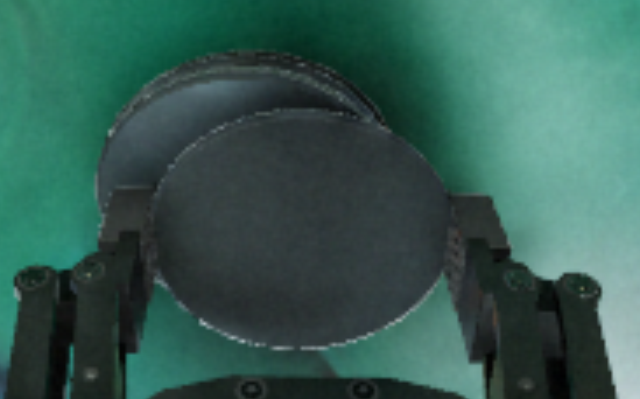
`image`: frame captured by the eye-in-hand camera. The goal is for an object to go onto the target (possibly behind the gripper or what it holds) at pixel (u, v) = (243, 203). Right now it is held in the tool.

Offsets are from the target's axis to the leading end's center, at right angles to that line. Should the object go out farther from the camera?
No
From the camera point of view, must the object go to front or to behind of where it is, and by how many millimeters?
To front, 5 mm
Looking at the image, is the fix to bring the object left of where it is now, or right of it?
The fix is to bring it left.
